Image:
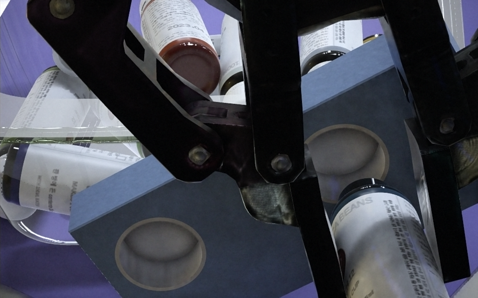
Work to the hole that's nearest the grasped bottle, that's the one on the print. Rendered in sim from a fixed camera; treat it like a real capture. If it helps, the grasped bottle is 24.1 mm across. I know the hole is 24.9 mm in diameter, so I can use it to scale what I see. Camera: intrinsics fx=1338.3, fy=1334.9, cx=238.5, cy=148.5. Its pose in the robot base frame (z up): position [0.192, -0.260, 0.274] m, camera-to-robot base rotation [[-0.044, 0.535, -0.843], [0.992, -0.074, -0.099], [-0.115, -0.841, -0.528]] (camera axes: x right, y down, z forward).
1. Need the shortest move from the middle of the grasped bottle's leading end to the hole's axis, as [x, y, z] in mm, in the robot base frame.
[0.4, -4.6, 0.0]
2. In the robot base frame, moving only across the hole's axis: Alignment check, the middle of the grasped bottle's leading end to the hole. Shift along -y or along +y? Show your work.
Move right ≈ -4.5 mm, along [-0.08, 0.99, 0.09]
Move farther from the camera ≈ -0.4 mm, along [-0.01, 0.09, -1.00]
y: -4.5 × 0.99 + -0.4 × 0.09 = -4.5 mm
Answer: -y
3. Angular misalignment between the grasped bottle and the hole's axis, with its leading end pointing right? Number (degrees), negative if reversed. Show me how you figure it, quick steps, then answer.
Leading end at [366, 202]
30 mm back along its center line: [386, 265]
If it were straight, that would be at [379, 268]
The difference has a component of 7.5 px right
At about 3.91 px/mm, that's 7.5 / 3.91 = 1.9 mm
Its tail end leans asin(1.9 / 30) = 4° that way, so its leading end points left
Answer: -4
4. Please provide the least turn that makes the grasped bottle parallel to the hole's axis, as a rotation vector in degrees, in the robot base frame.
[0, 1, -4]
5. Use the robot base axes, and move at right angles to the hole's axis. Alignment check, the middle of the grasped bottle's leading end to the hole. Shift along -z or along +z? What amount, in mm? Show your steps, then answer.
Move right ≈ -4.5 mm, along [-0.08, 0.99, 0.09]
Move farther from the camera ≈ -0.4 mm, along [-0.01, 0.09, -1.00]
z: -4.5 × 0.09 + -0.4 × -1.0 = 0.0 mm
Answer: 0.0 mm
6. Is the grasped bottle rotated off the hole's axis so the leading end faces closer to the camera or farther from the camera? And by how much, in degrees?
1 degree farther
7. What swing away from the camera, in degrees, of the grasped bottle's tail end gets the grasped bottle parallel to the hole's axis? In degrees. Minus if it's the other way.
1
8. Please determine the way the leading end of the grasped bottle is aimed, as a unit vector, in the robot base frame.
[-0.99, -0.14, -0.02]
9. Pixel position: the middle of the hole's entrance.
[342, 164]
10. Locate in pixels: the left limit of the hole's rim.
[299, 172]
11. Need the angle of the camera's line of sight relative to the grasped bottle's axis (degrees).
34
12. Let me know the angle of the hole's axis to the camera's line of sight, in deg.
33
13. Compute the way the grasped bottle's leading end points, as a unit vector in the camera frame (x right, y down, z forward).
[-0.09, -0.50, 0.86]
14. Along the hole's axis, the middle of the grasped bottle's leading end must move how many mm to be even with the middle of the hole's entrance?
20.6 mm
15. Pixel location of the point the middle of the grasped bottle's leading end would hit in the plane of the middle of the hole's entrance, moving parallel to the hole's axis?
[357, 162]
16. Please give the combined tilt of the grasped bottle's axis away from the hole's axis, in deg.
4
